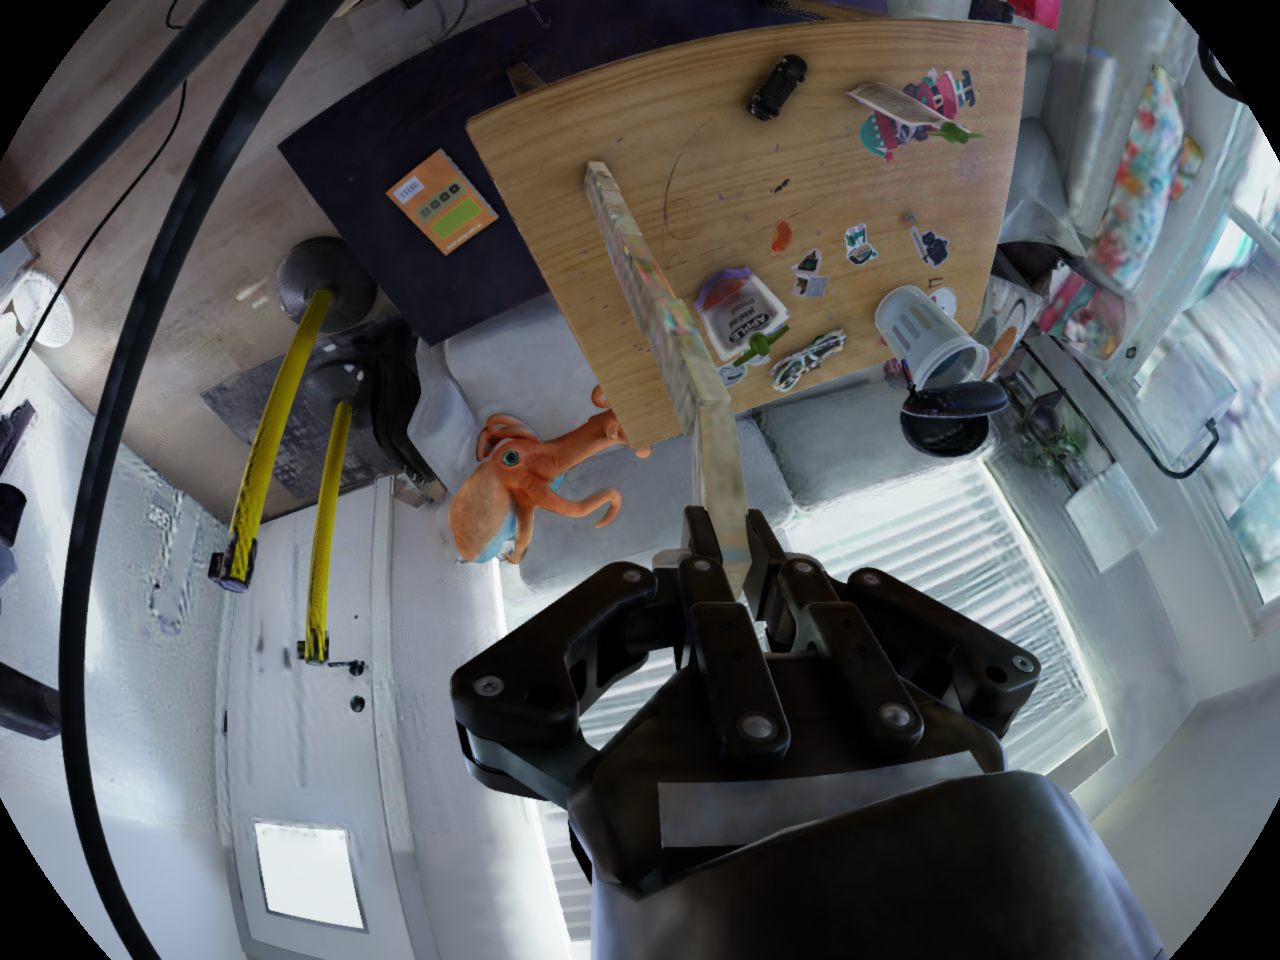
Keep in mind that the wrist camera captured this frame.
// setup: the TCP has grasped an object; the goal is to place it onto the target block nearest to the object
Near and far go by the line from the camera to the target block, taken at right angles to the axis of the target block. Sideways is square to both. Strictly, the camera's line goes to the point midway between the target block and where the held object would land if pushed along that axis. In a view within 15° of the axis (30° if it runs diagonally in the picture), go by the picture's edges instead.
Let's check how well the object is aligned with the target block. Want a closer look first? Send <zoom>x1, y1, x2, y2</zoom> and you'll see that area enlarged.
<zoom>610, 350, 880, 620</zoom>
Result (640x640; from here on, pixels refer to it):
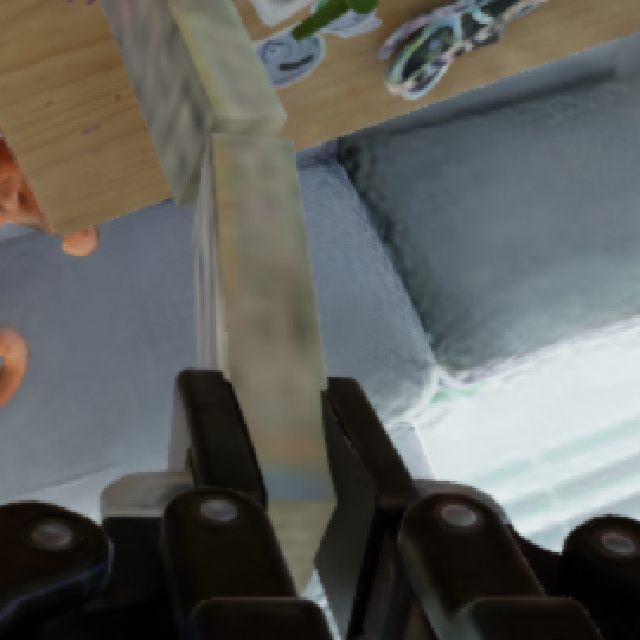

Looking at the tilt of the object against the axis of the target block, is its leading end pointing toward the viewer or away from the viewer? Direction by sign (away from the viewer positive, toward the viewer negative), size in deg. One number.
15

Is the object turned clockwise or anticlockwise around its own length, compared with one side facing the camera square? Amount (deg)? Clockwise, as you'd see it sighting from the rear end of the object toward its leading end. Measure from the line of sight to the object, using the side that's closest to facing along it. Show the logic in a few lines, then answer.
Across its leading end, its midline runs from x=199, y=185 to x=281, y=191
Square to the camera, that would run from x=199, y=192 to x=282, y=184
So it's rolled about 12° clockwise
Answer: clockwise, 12 degrees

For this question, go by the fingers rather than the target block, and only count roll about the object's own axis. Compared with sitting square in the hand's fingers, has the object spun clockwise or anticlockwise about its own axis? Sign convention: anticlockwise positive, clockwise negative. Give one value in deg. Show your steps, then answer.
Across its leading end, its midline runs from x=199, y=185 to x=281, y=191
Square in the fingers, that would run from x=199, y=184 to x=281, y=192
So it's rolled about 2° anticlockwise
Answer: 2

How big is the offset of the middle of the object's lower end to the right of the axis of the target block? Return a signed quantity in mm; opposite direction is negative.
-0.2

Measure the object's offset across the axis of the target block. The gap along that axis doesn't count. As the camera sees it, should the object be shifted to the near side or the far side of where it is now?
the far side

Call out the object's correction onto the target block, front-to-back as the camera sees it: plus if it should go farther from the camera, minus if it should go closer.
+2.0 mm

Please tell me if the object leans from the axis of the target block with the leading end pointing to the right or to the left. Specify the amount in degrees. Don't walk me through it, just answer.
right, 11 degrees

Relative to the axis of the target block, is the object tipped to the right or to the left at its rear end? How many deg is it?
left, 11 degrees

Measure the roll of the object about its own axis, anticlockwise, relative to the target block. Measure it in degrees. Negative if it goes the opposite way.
8

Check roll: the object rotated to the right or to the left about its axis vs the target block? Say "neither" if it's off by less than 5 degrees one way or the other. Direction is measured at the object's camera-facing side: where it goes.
left

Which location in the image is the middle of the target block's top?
x=231, y=164

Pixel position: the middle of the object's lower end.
x=240, y=188

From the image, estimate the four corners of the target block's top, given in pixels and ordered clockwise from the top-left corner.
x=213, y=117, x=289, y=116, x=247, y=206, x=175, y=210

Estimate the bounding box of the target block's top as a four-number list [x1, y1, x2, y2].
[175, 116, 289, 210]

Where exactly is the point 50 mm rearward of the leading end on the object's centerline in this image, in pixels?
x=259, y=406

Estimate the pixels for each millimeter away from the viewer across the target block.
3.2

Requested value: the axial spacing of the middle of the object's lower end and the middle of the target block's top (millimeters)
7.3 mm

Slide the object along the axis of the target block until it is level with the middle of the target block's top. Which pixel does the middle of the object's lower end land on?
x=228, y=158
